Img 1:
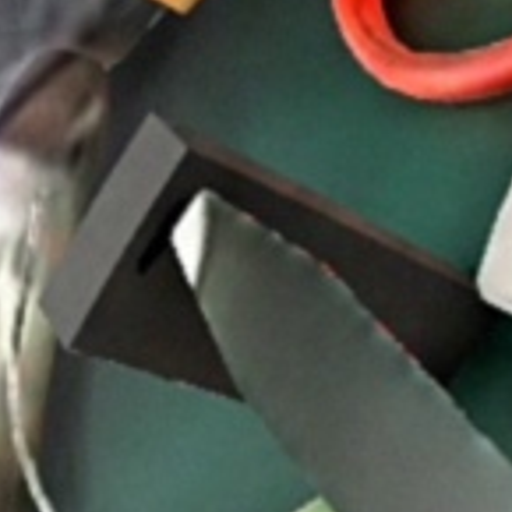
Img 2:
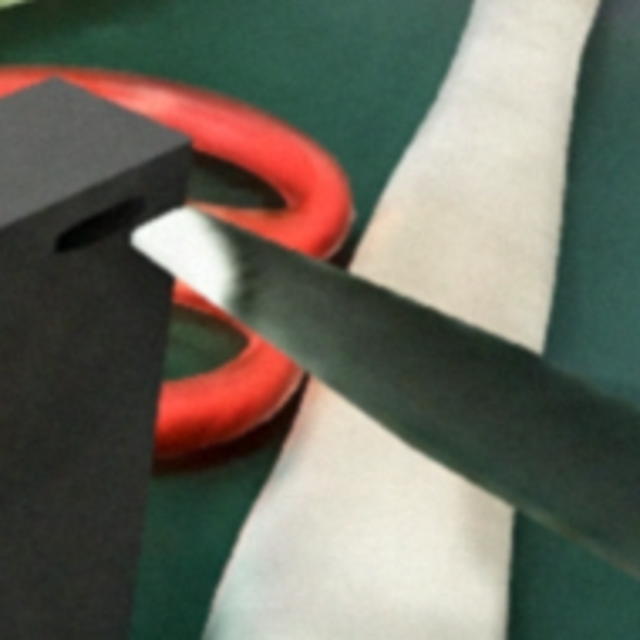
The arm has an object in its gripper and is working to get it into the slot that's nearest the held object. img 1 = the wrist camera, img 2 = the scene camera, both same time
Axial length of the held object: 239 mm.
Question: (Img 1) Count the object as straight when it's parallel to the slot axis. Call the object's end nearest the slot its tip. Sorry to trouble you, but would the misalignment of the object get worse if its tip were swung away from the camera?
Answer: No
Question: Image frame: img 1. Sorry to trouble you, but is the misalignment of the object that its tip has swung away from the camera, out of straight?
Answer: No
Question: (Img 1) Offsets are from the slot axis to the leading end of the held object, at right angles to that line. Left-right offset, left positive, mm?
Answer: -4.8 mm
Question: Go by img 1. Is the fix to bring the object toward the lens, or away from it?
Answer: Away from the lens, 1.4 mm.
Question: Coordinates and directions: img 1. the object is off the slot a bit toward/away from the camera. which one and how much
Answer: toward, 1.4 mm
